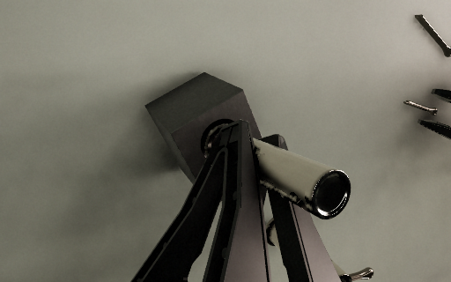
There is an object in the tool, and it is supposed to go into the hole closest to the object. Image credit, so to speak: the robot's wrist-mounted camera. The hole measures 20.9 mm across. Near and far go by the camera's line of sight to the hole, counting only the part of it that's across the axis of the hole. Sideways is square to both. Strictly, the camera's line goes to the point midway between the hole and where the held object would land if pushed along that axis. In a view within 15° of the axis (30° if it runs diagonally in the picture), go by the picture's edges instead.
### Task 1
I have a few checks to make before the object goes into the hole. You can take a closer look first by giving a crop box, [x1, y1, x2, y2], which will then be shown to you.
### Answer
[140, 60, 330, 250]
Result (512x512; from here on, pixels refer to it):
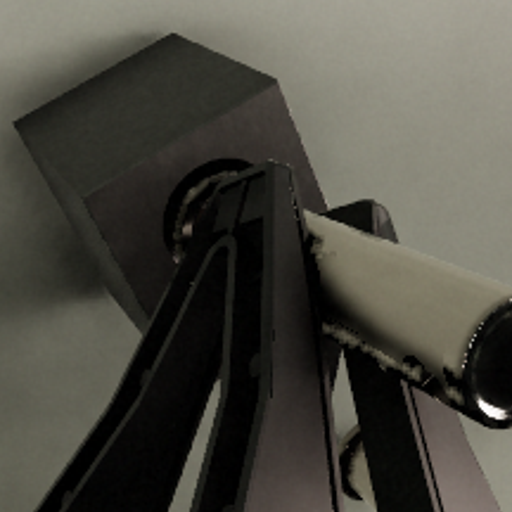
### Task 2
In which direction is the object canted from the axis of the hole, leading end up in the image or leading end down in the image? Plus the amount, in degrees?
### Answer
7° down
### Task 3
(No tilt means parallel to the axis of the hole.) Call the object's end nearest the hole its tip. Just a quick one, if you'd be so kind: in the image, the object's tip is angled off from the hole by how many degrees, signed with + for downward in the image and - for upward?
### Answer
+7°
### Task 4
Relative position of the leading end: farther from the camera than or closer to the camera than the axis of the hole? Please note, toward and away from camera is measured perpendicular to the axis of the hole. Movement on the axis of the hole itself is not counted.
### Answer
closer
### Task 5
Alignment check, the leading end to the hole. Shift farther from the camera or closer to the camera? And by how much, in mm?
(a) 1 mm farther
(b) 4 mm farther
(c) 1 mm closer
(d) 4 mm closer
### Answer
b
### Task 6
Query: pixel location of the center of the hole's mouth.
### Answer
(221, 218)
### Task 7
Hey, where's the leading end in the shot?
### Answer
(223, 227)
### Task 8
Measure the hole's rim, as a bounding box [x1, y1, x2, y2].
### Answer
[162, 158, 276, 276]
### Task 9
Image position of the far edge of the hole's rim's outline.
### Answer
(261, 251)
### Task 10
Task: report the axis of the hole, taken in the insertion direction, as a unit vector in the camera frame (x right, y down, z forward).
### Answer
[-0.42, -0.33, 0.85]
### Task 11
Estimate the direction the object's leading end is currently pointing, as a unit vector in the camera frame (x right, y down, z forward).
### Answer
[-0.46, -0.20, 0.86]
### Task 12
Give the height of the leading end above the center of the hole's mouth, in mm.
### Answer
8
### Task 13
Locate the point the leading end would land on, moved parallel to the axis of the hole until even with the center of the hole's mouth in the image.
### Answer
(203, 210)
